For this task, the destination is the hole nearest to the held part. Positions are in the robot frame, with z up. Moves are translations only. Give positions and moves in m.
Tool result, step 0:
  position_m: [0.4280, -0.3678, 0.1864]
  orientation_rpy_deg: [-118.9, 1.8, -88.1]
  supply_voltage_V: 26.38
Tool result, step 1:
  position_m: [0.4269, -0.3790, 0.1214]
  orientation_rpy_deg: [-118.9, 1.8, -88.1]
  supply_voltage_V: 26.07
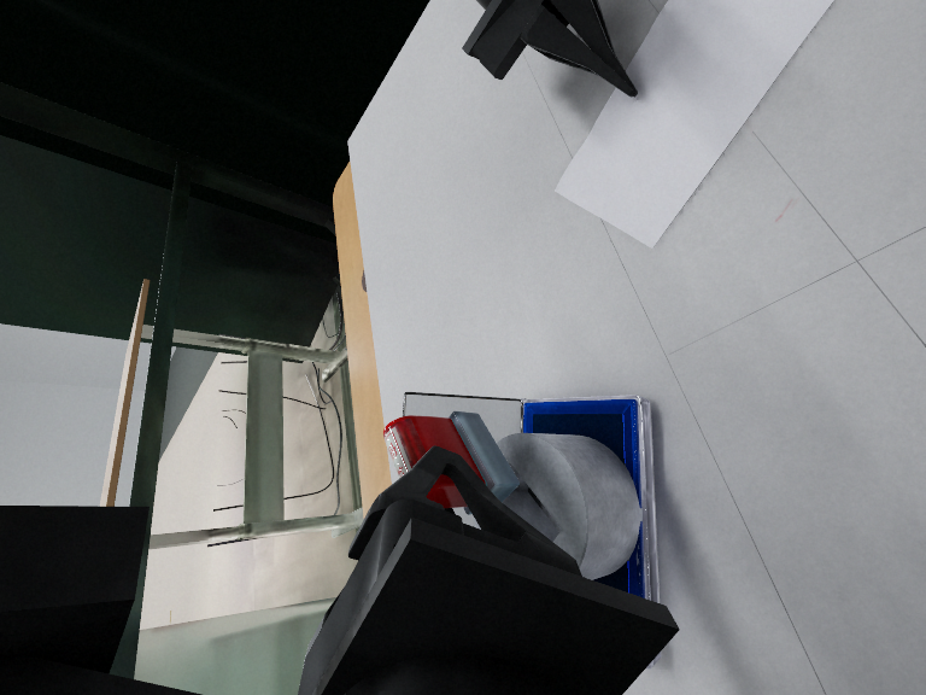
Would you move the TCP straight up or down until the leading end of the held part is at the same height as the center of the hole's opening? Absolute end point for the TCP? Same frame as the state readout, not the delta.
[0.4269, -0.3790, 0.0966]
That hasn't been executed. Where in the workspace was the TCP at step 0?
[0.4280, -0.3678, 0.1864]
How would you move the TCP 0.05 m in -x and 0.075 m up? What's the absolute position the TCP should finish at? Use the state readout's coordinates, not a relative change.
[0.3769, -0.3790, 0.1964]
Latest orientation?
[-118.9, 1.8, -88.1]
